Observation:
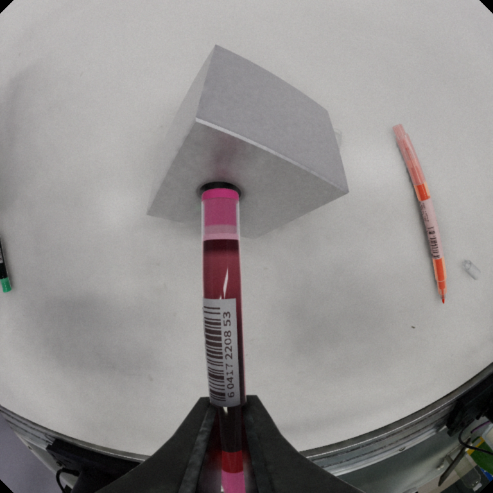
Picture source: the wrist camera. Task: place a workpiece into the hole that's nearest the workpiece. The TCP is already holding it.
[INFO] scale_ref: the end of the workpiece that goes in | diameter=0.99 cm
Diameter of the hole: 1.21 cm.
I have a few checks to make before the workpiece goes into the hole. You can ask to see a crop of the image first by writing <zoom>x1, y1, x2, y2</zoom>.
<zoom>120, 100, 340, 320</zoom>
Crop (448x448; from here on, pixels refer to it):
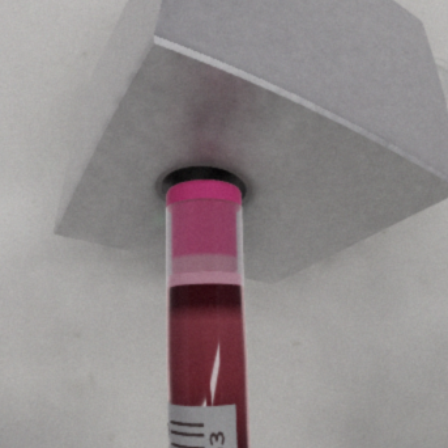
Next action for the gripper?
Swing the workpiece's back end 4.4° left and 13.7° towards the camera, pivoting on its leading end. Shift the workpiece 4 mm away from the camera. Then push it straight in.
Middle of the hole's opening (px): (203, 189)
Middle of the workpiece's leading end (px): (203, 189)
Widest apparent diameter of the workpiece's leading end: 75 px
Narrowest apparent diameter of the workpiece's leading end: 22 px
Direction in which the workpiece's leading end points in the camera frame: [-0.03, -1.00, 0.07]
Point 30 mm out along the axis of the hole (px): (191, 408)
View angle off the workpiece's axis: 72.7°
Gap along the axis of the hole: 3 mm
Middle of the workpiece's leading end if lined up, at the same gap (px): (202, 205)
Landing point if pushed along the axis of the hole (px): (205, 173)
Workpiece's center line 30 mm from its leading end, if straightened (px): (190, 427)
